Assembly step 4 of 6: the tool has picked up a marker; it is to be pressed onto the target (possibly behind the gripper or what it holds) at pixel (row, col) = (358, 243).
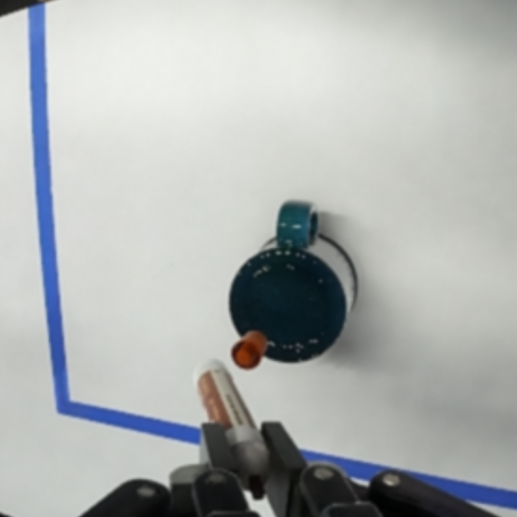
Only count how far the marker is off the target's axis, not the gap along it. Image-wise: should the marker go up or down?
Down
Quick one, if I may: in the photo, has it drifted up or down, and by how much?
Up, 2 mm
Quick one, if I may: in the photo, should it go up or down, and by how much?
Down, 2 mm
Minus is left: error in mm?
-8 mm
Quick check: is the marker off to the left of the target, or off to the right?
It's off to the left.
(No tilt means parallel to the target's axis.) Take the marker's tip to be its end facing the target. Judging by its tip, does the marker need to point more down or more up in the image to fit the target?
up
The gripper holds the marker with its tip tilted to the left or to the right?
The tip is tilted to the left.
